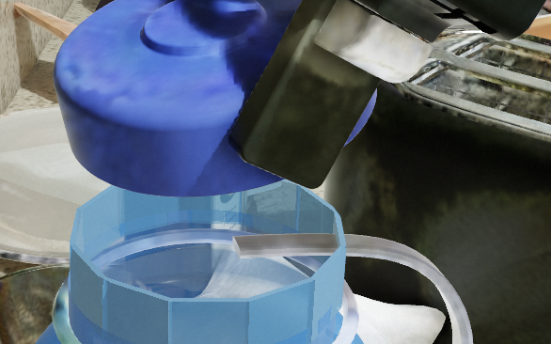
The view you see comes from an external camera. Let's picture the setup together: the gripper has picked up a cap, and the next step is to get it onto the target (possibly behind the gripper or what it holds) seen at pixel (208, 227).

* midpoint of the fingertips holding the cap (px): (178, 128)
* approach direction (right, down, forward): [-0.06, 0.90, 0.43]
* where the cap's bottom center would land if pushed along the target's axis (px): (222, 232)
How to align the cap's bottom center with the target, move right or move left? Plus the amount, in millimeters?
3 mm left
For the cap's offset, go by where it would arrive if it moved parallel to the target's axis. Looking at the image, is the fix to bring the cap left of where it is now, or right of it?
The fix is to bring it left.
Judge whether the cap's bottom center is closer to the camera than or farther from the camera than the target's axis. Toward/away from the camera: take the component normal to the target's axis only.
closer
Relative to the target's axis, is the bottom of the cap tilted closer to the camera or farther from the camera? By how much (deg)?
6 degrees farther
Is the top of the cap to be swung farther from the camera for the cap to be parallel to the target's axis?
yes
